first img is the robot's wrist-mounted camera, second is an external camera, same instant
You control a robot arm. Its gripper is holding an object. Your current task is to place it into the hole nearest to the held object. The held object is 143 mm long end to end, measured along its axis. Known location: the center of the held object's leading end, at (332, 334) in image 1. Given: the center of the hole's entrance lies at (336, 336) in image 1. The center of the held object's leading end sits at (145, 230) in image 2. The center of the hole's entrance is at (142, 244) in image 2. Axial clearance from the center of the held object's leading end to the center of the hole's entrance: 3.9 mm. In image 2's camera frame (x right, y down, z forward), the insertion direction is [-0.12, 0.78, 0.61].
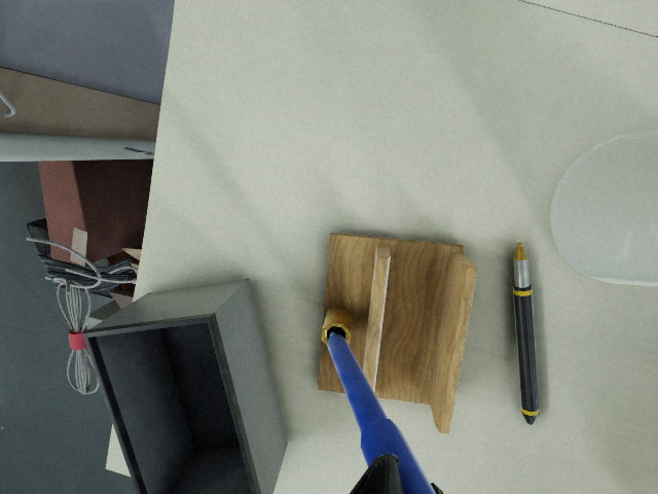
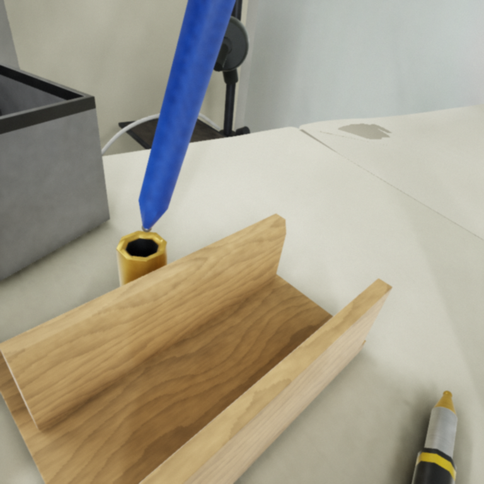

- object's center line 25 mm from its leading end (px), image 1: (340, 351)
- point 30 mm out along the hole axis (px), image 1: (330, 362)
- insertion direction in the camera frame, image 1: [0.11, -0.23, 0.97]
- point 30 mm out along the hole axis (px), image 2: (137, 171)
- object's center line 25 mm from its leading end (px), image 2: (161, 177)
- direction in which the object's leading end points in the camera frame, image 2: [-0.37, 0.66, 0.65]
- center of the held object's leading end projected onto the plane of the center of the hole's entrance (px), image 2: (146, 239)
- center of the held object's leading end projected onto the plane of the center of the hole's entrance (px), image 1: (333, 331)
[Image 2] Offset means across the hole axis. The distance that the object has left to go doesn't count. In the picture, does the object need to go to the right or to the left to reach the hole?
It needs to go to the left.
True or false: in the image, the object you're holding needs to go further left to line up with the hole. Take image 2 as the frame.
True
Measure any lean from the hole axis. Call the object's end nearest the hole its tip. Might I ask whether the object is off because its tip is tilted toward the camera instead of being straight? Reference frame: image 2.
No
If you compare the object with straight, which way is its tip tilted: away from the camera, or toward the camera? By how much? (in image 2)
Away from the camera, 10 degrees
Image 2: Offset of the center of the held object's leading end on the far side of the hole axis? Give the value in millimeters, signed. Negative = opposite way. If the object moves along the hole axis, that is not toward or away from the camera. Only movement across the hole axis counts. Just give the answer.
3.3
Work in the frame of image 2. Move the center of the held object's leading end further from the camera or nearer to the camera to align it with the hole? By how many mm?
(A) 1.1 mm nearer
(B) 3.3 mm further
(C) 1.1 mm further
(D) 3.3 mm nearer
D
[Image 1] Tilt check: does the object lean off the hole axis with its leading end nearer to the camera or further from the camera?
further
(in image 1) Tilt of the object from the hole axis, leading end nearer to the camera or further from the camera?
further
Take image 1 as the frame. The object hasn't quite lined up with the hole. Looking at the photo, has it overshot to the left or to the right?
It has overshot to the left.
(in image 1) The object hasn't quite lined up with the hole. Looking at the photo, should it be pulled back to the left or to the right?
It should be pulled back to the right.
